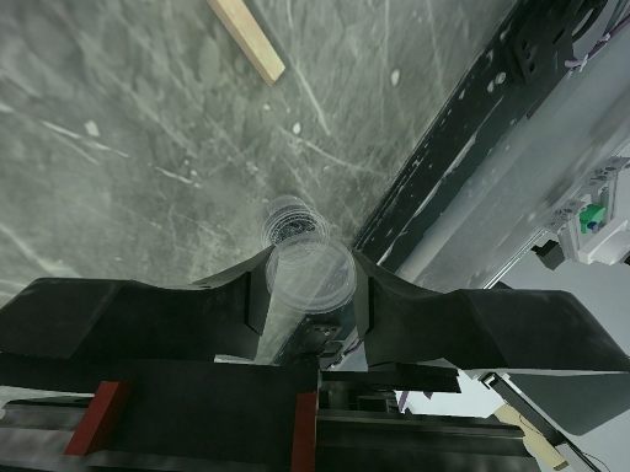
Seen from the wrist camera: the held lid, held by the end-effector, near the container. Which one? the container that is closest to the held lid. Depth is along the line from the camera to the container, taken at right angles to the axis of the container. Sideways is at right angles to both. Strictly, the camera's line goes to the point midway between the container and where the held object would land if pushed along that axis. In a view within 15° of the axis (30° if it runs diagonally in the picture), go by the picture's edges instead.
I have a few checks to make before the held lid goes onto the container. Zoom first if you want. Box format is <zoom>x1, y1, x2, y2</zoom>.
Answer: <zoom>210, 140, 380, 310</zoom>
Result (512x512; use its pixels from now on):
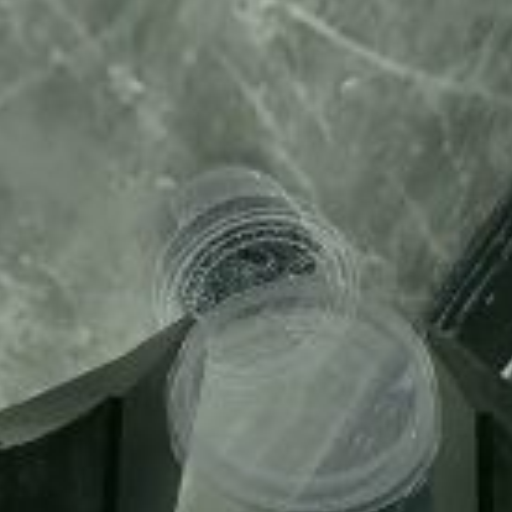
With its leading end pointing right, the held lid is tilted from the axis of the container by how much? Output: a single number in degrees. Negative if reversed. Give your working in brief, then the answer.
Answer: Leading end at (304, 393)
10 mm back along its center line: (301, 423)
If it were straight, that would be at (319, 422)
The difference has a component of 16.5 px left
At about 4.73 px/mm, that's 16.5 / 4.73 = 3.5 mm
Its rear end leans asin(3.5 / 10) = 20° that way, so its leading end points right
Answer: 20
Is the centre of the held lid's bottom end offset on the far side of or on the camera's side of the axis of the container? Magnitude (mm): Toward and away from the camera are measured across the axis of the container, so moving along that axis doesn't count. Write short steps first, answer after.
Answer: Leading end at (304, 393), container at (265, 305)
Gap along the axis ≈ 39.6 mm
Pushed straight on, it lands at (258, 307)
Its miss has a component of 2.2 px towards the camera
Scale that way ≈ 2.9 px/mm
Offset = 2.2 / 2.9 = 0.8 mm
Answer: 0.8 mm to the camera's side
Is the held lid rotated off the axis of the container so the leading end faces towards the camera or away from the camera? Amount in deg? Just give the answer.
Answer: 11 degrees away
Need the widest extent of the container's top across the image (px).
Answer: 171
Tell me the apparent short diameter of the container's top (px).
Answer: 140
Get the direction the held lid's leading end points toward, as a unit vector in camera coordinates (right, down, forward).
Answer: [0.05, -0.47, 0.88]
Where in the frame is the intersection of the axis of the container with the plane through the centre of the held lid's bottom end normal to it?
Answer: (313, 391)
